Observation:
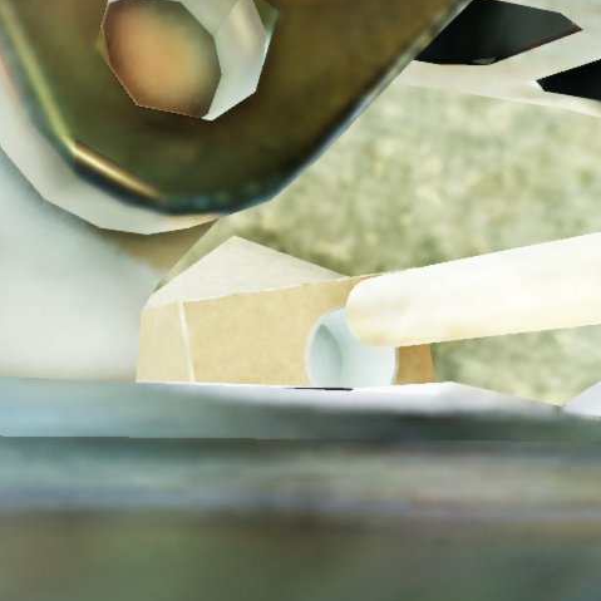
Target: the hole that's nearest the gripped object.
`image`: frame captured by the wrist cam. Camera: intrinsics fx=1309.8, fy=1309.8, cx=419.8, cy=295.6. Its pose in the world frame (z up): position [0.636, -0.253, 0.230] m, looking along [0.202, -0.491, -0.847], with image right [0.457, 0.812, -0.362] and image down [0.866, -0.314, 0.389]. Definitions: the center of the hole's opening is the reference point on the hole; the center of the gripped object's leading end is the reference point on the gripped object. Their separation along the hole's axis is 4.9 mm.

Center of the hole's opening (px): x=352, y=357
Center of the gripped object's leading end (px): x=372, y=314
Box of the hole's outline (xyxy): [308, 307, 395, 407]
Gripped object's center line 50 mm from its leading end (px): x=535, y=286
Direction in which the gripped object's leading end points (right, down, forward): [-0.52, 0.09, 0.85]
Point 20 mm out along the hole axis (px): x=410, y=351
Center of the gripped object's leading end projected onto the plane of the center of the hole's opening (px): x=359, y=316
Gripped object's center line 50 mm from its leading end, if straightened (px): x=542, y=286
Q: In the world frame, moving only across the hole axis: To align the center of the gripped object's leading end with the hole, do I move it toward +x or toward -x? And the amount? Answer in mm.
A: +x, 5.8 mm
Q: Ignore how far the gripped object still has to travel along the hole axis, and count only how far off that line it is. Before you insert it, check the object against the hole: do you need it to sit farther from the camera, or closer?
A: Closer
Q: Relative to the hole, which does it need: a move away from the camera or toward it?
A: toward
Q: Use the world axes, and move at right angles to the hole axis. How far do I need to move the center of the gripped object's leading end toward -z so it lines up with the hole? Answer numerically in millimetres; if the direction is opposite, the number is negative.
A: -4.8
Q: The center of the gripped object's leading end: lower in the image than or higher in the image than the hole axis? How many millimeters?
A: Higher, 7.5 mm
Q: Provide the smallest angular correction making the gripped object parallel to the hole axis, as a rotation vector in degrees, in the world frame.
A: [-1, 0, -1]
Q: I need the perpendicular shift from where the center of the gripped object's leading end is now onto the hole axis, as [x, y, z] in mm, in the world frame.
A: [5.8, -2.5, 4.8]
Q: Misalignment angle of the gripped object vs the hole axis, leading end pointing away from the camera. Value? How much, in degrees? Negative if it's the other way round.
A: 1
